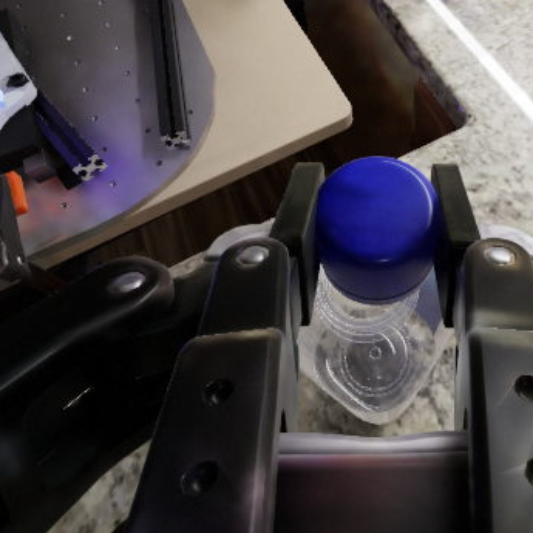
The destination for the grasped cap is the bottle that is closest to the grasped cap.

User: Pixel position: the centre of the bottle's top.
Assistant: (361, 257)

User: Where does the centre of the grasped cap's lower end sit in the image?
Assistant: (378, 248)

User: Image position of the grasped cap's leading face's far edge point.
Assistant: (372, 199)

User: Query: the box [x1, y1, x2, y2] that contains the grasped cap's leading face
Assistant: [320, 199, 435, 306]

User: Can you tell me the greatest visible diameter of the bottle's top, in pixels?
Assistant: 91 px

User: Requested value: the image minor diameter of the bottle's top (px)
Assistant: 86 px

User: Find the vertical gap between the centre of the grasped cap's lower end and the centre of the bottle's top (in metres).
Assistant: 0.0081 m

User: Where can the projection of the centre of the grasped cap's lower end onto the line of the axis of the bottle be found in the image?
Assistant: (360, 247)

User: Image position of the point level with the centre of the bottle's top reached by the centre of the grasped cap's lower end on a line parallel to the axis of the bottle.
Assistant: (378, 258)

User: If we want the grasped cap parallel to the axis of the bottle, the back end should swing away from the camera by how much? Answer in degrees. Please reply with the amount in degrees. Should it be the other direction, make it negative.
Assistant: -6

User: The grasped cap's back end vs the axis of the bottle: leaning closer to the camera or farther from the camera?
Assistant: Farther

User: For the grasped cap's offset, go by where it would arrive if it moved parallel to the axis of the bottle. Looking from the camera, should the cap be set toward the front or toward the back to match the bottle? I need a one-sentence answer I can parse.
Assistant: It should be set toward the back.
